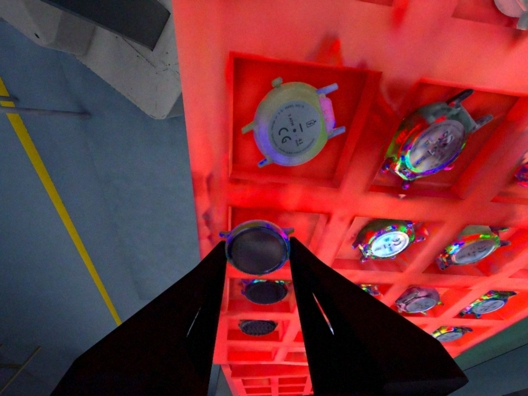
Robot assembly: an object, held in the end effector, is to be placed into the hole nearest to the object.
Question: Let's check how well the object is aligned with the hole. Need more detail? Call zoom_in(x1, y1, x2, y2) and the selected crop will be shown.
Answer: zoom_in(130, 100, 380, 350)
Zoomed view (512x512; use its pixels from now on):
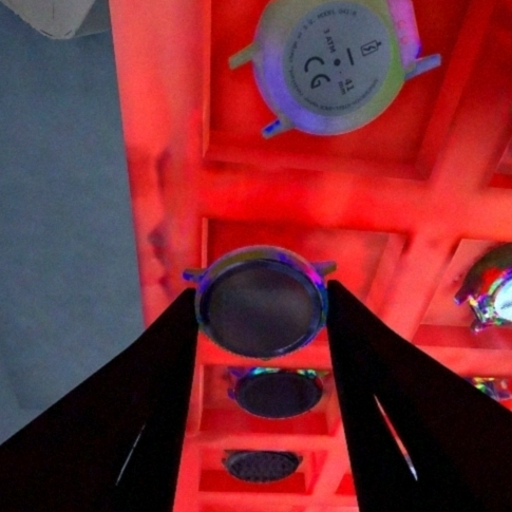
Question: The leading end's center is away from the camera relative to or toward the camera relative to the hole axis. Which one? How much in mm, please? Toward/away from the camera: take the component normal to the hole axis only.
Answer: toward, 5.1 mm
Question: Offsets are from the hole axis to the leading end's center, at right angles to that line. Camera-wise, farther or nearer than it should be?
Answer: Nearer
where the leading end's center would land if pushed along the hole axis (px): (262, 279)
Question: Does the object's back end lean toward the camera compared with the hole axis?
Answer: yes
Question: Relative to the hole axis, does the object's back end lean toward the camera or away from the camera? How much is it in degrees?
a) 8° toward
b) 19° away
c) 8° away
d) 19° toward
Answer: a
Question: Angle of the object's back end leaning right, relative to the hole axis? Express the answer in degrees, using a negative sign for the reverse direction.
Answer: 0
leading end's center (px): (262, 290)
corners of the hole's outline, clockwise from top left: (200, 216), (408, 233), (366, 343), (200, 333)
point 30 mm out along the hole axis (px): (301, 363)
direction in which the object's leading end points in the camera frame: [-0.02, -0.38, 0.92]
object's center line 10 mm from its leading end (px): (261, 310)
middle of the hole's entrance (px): (294, 288)
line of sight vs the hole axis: 45°
